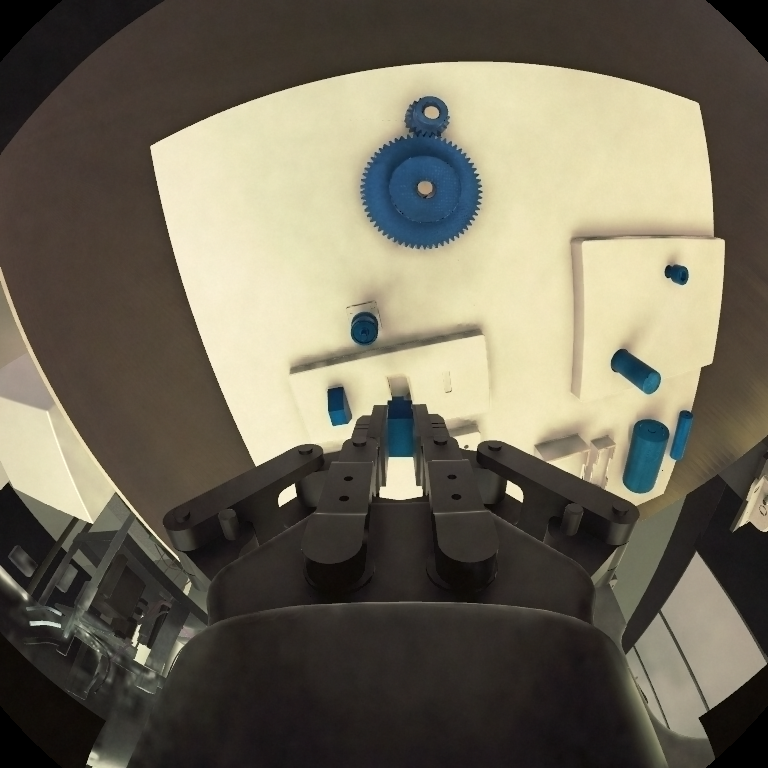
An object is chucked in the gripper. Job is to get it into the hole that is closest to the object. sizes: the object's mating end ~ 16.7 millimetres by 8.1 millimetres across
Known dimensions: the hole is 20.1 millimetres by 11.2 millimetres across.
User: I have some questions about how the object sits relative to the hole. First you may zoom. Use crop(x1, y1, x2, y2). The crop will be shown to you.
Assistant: crop(330, 360, 440, 470)
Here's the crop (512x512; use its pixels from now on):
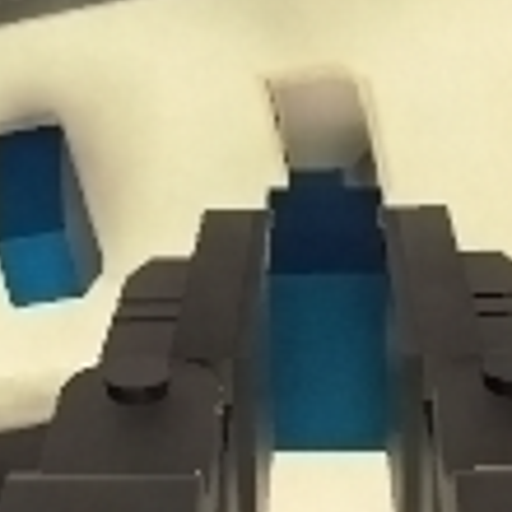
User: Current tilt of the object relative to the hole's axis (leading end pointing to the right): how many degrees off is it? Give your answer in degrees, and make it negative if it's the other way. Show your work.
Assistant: Leading end at (326, 236)
20 mm back along its center line: (328, 335)
If it were straight, that would be at (343, 337)
The difference has a component of 13.8 px to the left
At about 10.09 px/mm, that's 13.8 / 10.09 = 1.4 mm
Its tail end leans asin(1.4 / 20) = 4° that way, so its leading end points to the right
Answer: 4
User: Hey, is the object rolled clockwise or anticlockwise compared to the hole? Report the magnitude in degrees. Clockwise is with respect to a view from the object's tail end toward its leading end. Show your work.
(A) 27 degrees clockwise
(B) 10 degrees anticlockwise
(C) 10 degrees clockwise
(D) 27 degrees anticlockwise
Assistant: Across its leading end, its midline runs from (290, 236) to (362, 235)
Matched to the hole, that would run from (290, 242) to (361, 229)
So it's rolled about 10° clockwise
Answer: C
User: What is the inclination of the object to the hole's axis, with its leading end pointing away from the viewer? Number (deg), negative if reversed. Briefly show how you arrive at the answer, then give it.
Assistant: If it were straight, the object would be seen about 31° from end-on
It's seen about 29° from end-on
Its tail end leans 31 - 29 = 2° toward the viewer, so its leading end points away from the viewer
Answer: 2
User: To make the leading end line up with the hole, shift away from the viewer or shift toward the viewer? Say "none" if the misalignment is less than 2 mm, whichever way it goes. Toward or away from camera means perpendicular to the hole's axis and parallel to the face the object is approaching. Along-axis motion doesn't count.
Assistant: Away
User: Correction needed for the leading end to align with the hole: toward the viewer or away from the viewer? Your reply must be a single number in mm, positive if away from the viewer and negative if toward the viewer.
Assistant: 2.8
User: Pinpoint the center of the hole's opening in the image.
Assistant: (326, 143)
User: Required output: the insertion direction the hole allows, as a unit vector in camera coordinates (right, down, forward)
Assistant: [-0.04, -0.44, 0.90]
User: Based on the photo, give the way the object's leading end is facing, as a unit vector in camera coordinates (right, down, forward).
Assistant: [0.03, -0.42, 0.91]
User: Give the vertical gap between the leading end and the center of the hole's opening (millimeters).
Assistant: 27.2 mm
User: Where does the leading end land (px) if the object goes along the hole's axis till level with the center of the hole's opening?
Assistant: (307, 126)
